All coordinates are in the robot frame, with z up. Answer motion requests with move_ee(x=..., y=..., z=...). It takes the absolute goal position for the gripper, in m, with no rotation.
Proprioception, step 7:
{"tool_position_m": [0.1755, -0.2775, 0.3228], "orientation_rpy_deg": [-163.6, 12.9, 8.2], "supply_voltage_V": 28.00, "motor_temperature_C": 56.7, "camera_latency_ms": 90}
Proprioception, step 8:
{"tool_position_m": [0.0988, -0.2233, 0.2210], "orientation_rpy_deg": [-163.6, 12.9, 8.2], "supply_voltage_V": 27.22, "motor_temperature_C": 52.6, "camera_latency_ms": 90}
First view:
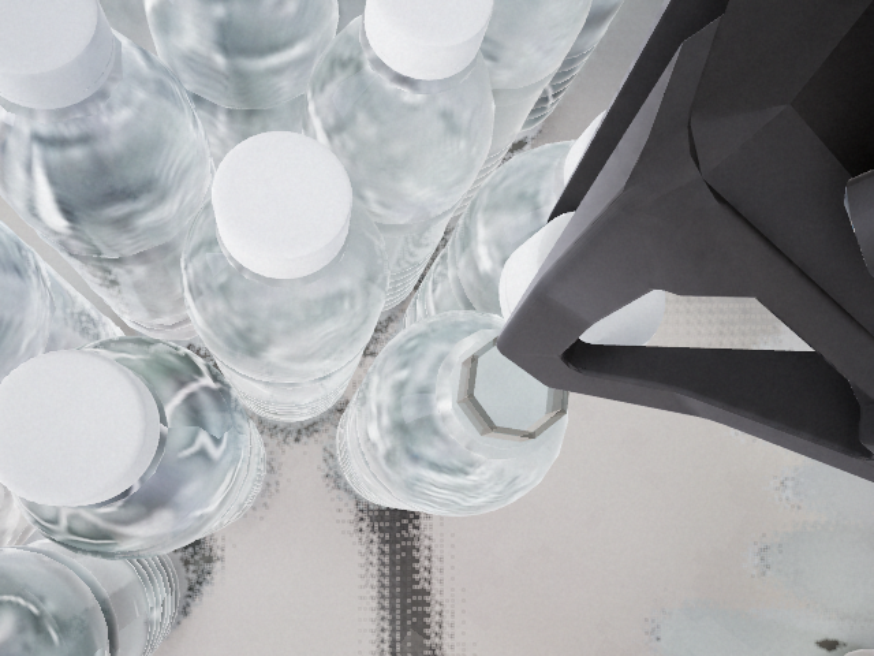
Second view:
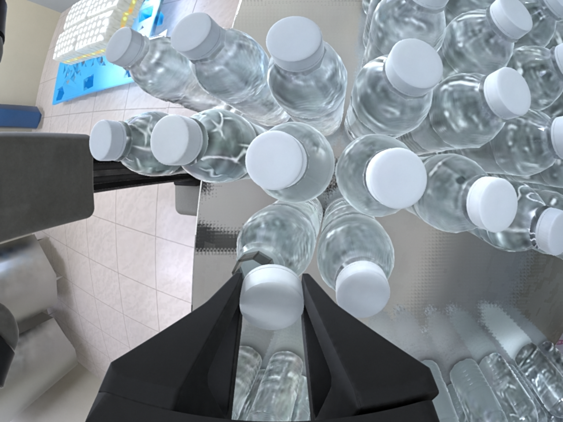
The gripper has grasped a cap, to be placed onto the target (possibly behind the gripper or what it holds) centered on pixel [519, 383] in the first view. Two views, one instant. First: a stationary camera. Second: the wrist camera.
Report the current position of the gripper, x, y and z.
[0.0988, -0.2233, 0.2210]
